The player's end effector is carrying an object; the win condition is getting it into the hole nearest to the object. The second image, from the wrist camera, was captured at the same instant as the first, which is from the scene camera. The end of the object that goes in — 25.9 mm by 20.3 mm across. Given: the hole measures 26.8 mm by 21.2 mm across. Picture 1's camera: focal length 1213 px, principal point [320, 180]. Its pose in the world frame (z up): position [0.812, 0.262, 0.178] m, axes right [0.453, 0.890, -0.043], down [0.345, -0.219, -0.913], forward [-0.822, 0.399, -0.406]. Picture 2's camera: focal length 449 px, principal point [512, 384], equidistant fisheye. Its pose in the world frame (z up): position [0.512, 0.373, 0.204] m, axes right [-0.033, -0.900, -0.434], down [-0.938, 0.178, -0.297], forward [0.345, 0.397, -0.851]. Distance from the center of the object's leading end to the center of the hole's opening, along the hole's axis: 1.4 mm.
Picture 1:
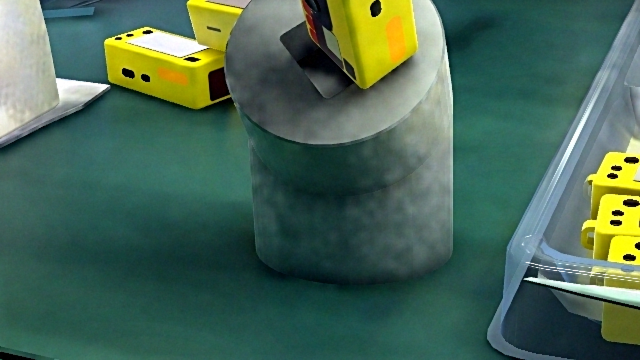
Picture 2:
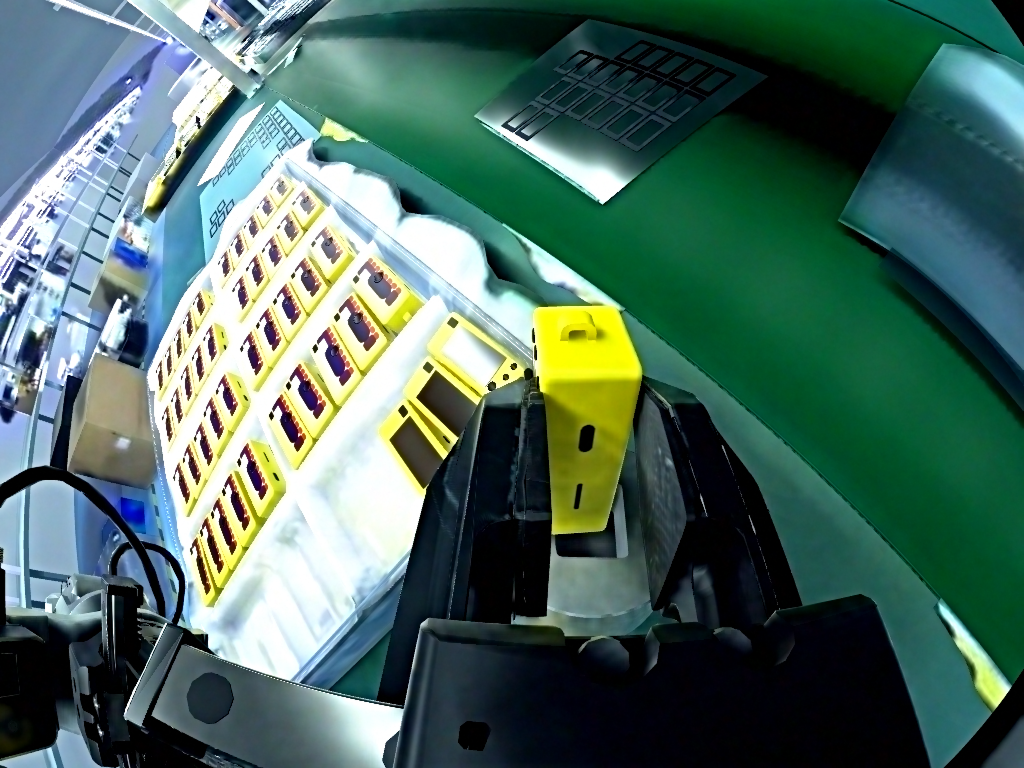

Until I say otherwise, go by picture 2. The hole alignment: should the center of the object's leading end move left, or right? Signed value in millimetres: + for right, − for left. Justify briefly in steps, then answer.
Leading end at [567, 499], hole at [590, 518]
Gap along the axis ≈ 1.4 mm
Pushed straight in, it lands at [566, 502]
Its miss has a component of 26.9 px left
Scale that way ≈ 3.28 px/mm
Offset = 26.9 / 3.28 = 8.2 mm
=> 8.2
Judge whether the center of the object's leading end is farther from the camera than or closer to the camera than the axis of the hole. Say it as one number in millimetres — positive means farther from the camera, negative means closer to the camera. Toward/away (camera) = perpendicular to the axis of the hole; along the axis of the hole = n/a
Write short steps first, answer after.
Picture 2: leading end at [567, 499], hole at [590, 518]
Picture 1: leading end at [364, 45], hole at [332, 48]
Let g be the gap along the axis, d the offset away from picture 2's camera, and s the offset to the right in picture 2
s ≈ -8.2 mm
In picture 2 it looks 3.7 mm out along the axis: 0.54 g + 0.84 d + 0.05 s = 3.7
In picture 1 it looks -1.5 mm out along the axis: 0.58 g - 0.81 d - 0.11 s = -1.5
Solving: g = 1.4 mm, d = 4.0 mm
=> 4.0
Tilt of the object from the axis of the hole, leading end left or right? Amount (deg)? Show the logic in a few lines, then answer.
Leading end at [567, 499]
50 mm back along its center line: [581, 373]
If it were straight, that would be at [586, 373]
The difference has a component of 5.0 px left
At about 4.44 px/mm, that's 5.0 / 4.44 = 1.1 mm
Its rear end leans asin(1.1 / 50) = 1° that way, so its leading end points right
=> 1 degree right
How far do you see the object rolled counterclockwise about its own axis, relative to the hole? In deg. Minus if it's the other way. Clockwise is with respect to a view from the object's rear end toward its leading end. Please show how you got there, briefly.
Across its leading end, its midline runs from [534, 501] to [599, 497]
Matched to the hole, that would run from [534, 498] to [599, 500]
So it's rolled about 6° counterclockwise
=> 6
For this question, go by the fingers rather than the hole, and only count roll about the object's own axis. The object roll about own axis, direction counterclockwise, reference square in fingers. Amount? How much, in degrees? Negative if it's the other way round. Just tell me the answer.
5
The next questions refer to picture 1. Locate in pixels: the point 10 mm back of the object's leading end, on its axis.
[359, 24]
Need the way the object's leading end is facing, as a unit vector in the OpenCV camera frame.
[0.15, 0.48, 0.87]
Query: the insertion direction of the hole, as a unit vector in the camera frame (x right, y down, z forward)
[0.17, 0.47, 0.87]
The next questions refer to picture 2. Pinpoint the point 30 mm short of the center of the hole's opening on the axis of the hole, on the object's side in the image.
[606, 454]
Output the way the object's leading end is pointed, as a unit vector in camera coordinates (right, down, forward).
[0.03, 0.75, 0.66]
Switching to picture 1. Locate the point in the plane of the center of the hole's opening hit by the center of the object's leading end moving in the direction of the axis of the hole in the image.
[364, 48]
